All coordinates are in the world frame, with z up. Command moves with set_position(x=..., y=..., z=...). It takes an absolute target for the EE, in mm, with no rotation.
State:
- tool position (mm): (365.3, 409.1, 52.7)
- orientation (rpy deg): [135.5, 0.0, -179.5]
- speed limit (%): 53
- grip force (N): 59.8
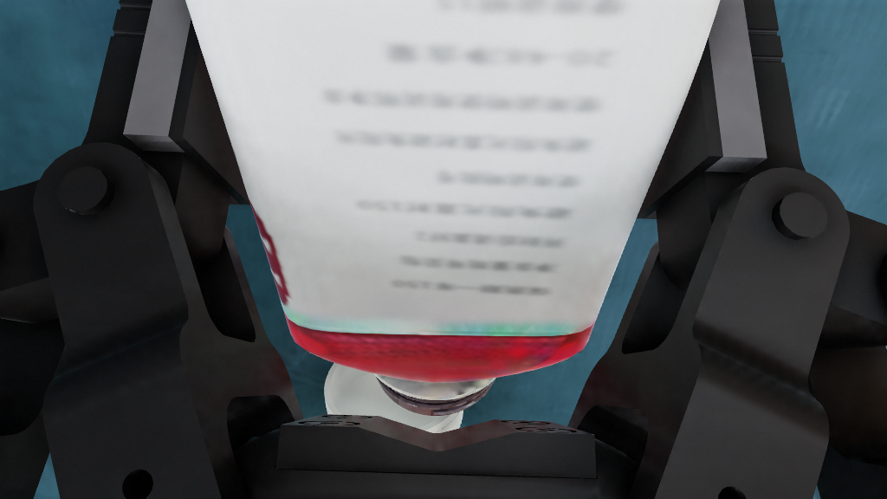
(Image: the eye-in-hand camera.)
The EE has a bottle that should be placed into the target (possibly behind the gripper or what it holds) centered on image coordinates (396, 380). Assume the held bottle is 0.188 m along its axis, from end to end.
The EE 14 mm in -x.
set_position(x=351.3, y=409.1, z=52.7)
